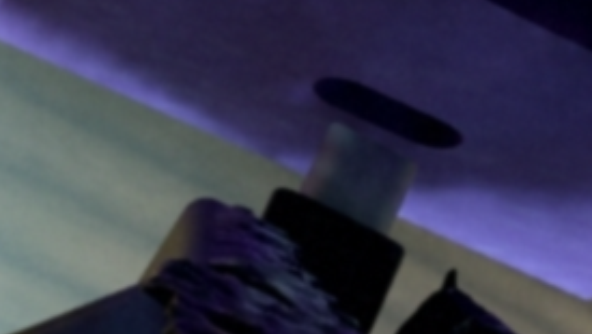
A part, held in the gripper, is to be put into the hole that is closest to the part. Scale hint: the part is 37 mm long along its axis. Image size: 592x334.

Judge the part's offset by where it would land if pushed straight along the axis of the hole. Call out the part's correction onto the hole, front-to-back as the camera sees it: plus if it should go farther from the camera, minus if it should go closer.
-2.3 mm
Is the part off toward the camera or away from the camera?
away from the camera
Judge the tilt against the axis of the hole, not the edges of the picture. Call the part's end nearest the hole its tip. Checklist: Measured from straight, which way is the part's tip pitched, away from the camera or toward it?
The tip is pitched 8° toward the camera.
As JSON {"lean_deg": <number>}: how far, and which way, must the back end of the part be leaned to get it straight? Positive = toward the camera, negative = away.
{"lean_deg": 8}
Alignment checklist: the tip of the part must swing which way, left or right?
left
